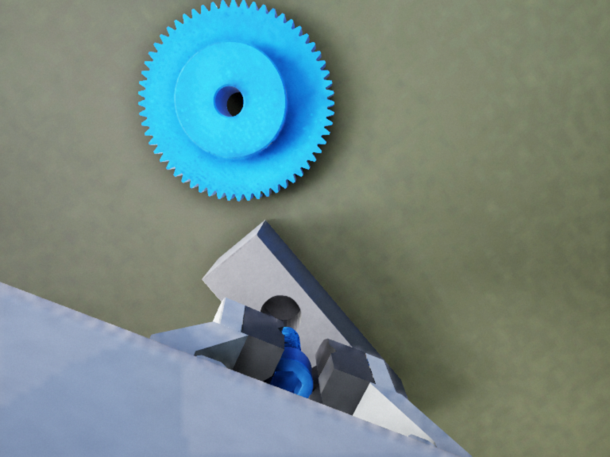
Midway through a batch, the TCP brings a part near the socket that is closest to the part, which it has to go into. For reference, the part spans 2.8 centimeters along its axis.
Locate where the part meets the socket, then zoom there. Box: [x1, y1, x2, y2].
[220, 260, 350, 390]
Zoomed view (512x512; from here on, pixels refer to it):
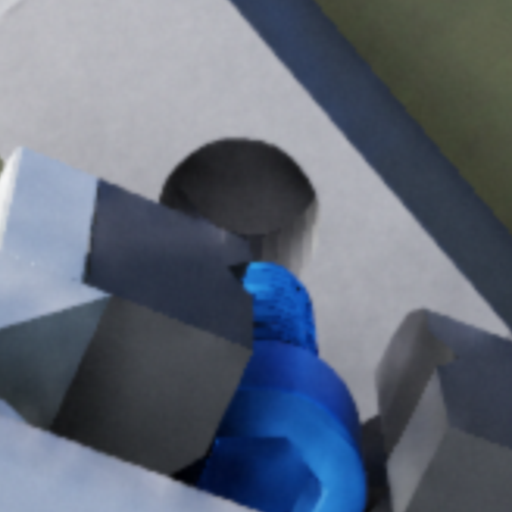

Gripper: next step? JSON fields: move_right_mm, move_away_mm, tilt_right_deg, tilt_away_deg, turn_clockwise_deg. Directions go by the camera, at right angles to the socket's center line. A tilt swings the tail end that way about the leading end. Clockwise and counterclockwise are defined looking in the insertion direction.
{"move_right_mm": -2.2, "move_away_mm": -0.7, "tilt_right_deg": -3, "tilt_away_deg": 0, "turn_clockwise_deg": 0}

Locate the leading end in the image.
(255, 314)

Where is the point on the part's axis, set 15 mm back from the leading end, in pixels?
(257, 402)

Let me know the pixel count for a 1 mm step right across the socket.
13.2

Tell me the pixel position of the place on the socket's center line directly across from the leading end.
(225, 299)

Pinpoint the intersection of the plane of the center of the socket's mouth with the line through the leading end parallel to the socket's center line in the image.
(266, 234)
